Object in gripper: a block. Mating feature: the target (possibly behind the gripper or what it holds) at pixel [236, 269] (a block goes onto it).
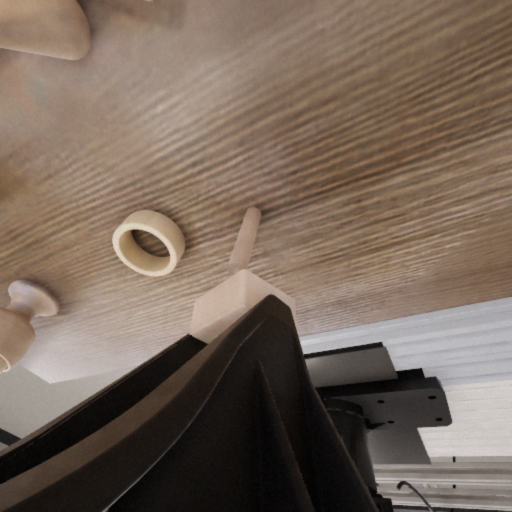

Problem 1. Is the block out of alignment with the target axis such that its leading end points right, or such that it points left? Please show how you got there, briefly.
Leading end at (244, 300)
10 mm back along its center line: (243, 322)
If it were straight, that would be at (240, 320)
The difference has a component of 4.5 px right
At about 2.65 px/mm, that's 4.5 / 2.65 = 1.7 mm
Its back end leans asin(1.7 / 10) = 10° that way, so its leading end points left
So: Left
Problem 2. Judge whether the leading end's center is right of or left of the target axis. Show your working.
Leading end at (244, 300), target at (236, 269)
Gap along the axis ≈ 14.3 mm
Pushed straight on, it lands at (250, 276)
Its miss has a component of 15.3 px right
Scale that way ≈ 2.28 px/mm
Offset = 15.3 / 2.28 = 6.7 mm
So: Right
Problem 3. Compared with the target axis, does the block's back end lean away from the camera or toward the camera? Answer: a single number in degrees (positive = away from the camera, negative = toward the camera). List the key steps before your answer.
Leading end at (244, 300)
10 mm back along its center line: (243, 322)
If it were straight, that would be at (240, 320)
The difference has a component of 2.2 px away from the camera
At about 1.67 px/mm, that's 2.2 / 1.67 = 1.3 mm
Its back end leans asin(1.3 / 10) = 7° that way, so its leading end points toward the camera
So: 7
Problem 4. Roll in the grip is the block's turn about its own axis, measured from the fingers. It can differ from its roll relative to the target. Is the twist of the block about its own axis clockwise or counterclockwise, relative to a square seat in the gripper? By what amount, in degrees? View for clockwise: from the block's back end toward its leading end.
Counterclockwise, 7°
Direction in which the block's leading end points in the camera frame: [0.01, -0.74, 0.67]
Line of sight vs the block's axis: 57°
